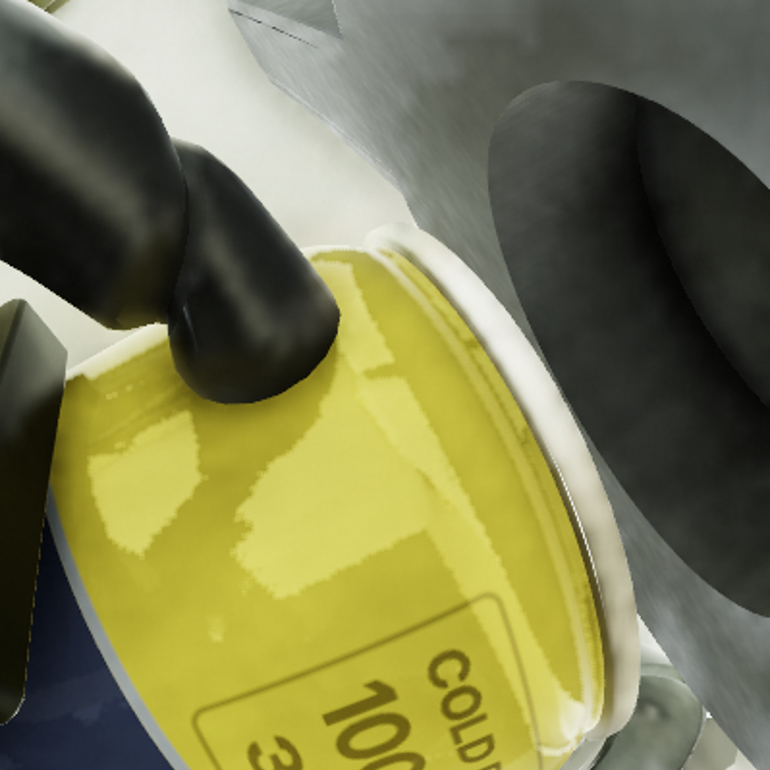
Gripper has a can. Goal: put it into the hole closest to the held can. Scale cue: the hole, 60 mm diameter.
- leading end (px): (502, 477)
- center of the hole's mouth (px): (655, 367)
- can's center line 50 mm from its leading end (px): (76, 660)
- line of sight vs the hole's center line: 62°
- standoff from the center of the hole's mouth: 20.8 mm
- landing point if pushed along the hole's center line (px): (653, 374)
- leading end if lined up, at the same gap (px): (501, 472)
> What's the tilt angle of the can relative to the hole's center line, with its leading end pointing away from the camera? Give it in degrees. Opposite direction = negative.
1
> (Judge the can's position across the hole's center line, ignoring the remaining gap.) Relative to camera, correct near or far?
Near
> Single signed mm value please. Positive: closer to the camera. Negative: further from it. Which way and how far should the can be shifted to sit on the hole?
1.0
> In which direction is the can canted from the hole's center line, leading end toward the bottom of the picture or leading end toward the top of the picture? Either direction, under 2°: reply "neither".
down
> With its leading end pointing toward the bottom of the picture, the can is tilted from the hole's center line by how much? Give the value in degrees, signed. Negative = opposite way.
5
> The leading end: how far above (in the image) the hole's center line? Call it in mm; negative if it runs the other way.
-0.5
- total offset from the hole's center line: 1.1 mm
